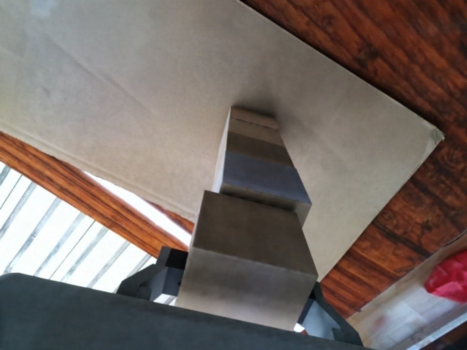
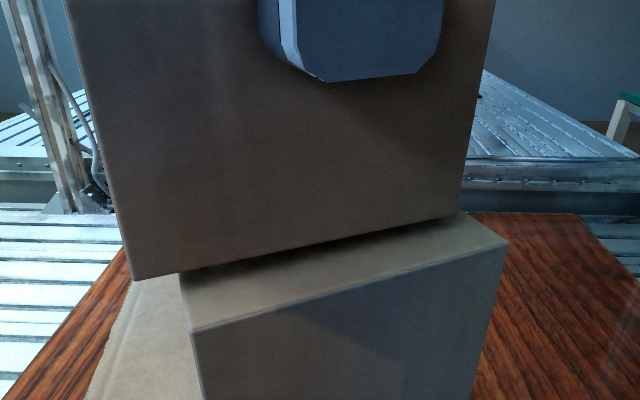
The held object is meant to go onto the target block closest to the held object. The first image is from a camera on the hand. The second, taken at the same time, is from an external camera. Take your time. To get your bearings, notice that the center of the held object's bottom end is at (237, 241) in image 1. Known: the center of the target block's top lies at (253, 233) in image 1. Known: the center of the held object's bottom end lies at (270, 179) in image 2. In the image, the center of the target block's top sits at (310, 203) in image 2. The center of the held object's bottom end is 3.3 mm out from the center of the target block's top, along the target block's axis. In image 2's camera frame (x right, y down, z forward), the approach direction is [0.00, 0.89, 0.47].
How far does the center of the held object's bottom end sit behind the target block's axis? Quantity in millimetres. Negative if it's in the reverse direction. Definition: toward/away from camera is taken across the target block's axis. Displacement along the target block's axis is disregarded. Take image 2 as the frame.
7
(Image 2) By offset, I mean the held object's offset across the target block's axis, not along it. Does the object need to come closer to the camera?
Yes.
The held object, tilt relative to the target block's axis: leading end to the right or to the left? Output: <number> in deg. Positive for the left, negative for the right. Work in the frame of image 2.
1
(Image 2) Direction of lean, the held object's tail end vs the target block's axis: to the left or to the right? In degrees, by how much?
Right, 1°
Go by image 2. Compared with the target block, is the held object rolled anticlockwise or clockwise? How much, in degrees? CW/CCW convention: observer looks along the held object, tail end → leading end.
Clockwise, 1°
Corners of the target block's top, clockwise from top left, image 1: (220, 181), (312, 204), (282, 279), (199, 260)
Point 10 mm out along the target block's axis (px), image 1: (254, 242)
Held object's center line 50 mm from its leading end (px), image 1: (238, 297)
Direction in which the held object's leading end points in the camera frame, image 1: [0.00, -0.38, 0.93]
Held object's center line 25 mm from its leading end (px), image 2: (266, 69)
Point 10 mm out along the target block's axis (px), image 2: (309, 162)
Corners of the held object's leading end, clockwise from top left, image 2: (131, 151), (336, 129), (456, 215), (131, 284)
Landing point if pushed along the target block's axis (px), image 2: (271, 191)
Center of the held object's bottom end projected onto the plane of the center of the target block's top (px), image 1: (237, 238)
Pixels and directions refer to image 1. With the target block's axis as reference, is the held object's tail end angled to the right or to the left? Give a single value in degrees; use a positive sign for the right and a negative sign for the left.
1
